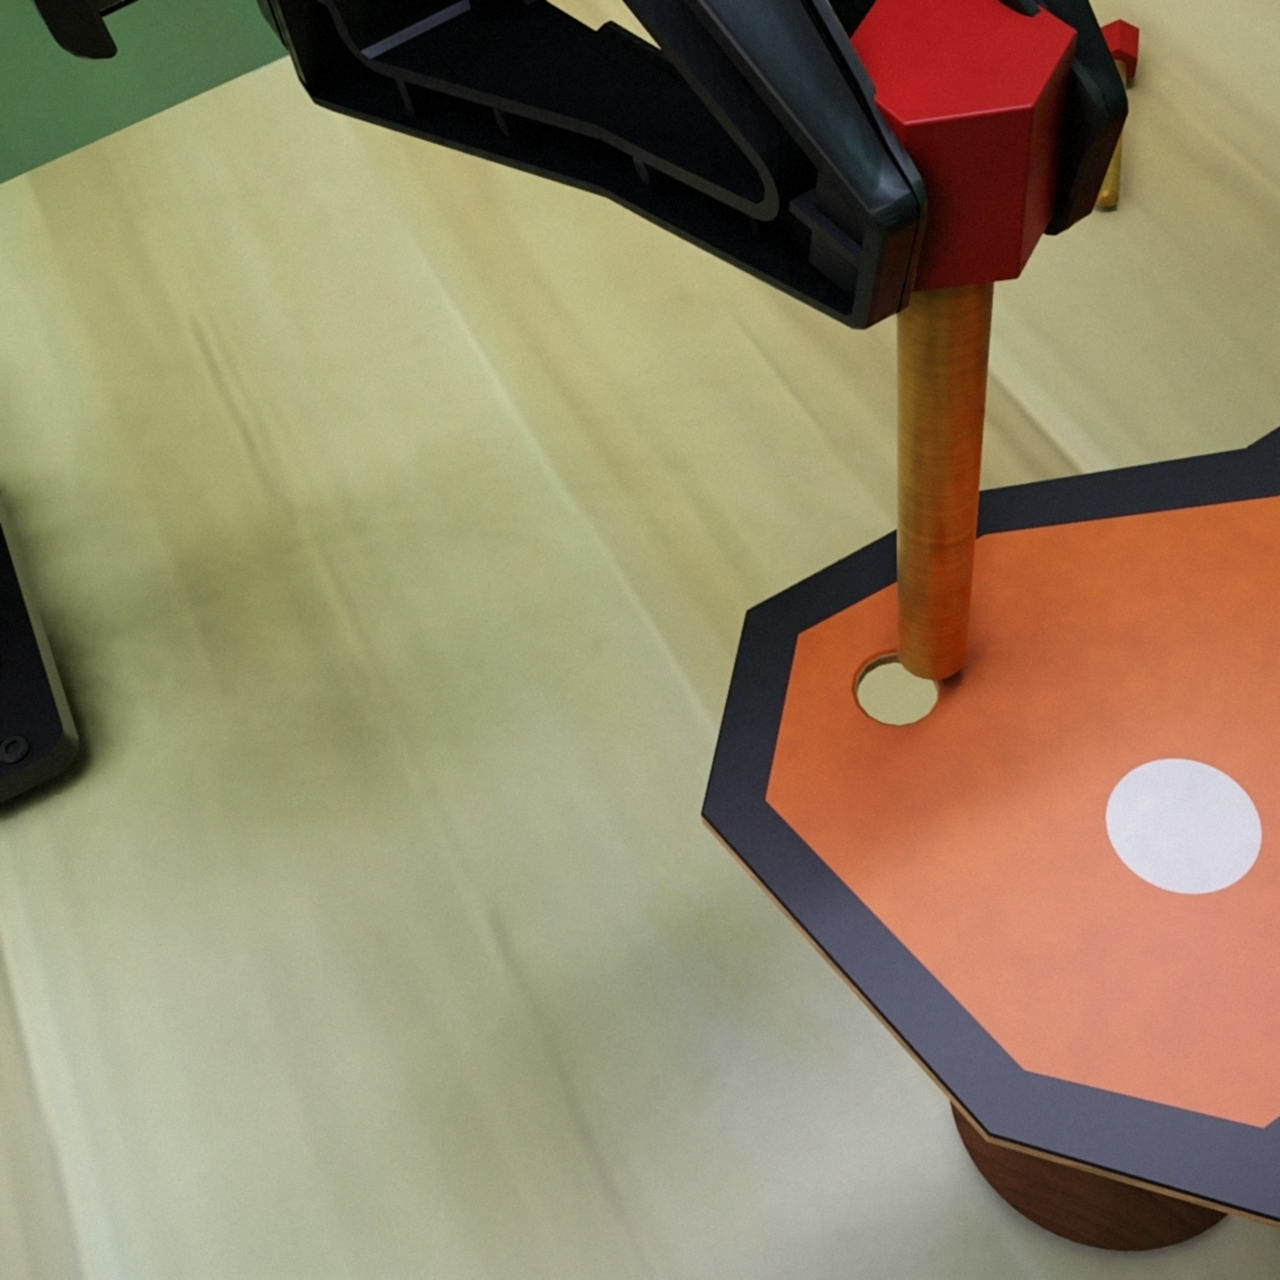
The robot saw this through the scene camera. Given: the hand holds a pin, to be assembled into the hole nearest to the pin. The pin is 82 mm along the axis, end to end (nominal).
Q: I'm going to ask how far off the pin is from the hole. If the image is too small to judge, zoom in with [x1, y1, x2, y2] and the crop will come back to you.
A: [810, 460, 1120, 770]
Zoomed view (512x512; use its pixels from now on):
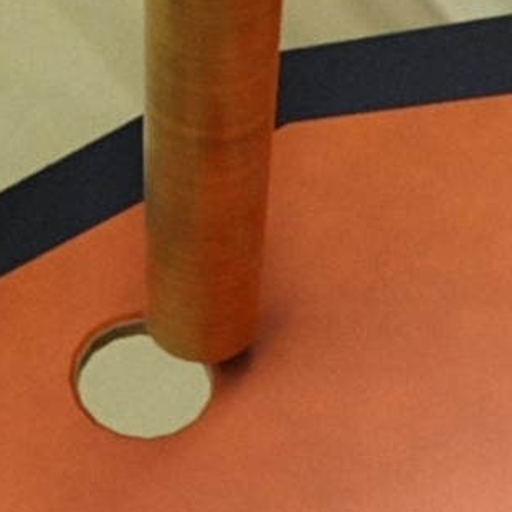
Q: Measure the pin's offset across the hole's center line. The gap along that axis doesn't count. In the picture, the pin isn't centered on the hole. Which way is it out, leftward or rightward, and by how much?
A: Rightward, 4 mm
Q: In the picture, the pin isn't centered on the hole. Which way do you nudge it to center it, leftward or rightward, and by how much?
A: Leftward, 4 mm
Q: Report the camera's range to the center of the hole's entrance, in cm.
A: 17.5 cm
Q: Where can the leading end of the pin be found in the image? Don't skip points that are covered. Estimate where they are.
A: (201, 325)
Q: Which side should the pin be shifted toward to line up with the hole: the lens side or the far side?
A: the lens side
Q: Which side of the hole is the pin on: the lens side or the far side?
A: the far side
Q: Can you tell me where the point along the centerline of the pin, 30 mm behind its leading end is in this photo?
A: (210, 66)
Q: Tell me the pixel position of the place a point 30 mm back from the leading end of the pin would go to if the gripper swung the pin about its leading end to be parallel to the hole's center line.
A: (214, 67)
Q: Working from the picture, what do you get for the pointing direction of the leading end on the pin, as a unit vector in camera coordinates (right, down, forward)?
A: [0.15, 0.53, 0.83]
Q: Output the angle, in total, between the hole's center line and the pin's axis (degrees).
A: 0 degrees
